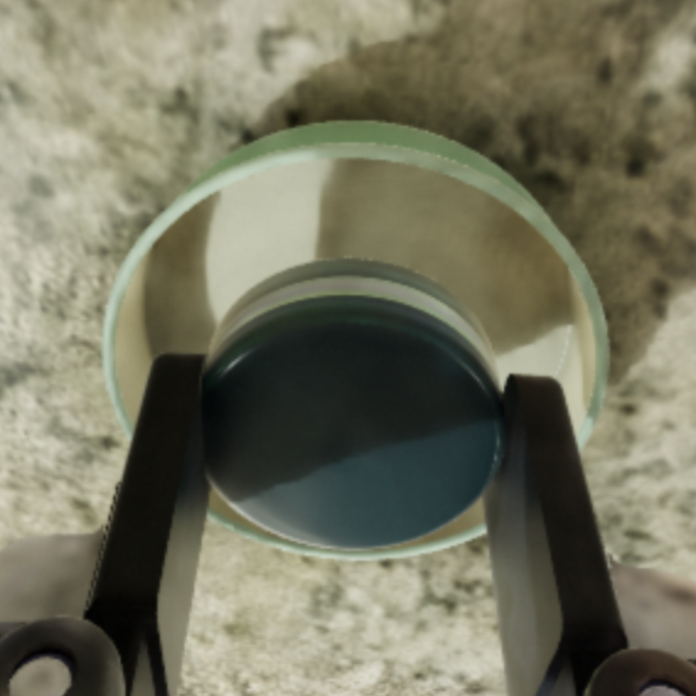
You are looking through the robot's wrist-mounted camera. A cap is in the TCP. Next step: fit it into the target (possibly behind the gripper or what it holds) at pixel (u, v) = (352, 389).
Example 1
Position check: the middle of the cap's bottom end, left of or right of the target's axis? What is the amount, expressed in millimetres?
Left, 0.3 mm
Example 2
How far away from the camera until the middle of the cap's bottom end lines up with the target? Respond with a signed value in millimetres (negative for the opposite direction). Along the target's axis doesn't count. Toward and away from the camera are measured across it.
3.5
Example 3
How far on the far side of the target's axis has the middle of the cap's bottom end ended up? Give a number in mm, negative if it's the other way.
-3.5
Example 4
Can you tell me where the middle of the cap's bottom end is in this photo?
(350, 382)
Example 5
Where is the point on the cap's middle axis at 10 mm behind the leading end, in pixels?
(348, 430)
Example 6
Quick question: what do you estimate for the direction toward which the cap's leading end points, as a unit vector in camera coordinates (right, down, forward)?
[0.04, -0.56, 0.83]
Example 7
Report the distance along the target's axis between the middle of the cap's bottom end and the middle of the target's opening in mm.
3.2 mm
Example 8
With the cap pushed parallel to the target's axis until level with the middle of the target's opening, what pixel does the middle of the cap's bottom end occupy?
(351, 369)
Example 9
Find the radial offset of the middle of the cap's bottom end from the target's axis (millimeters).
3.5 mm
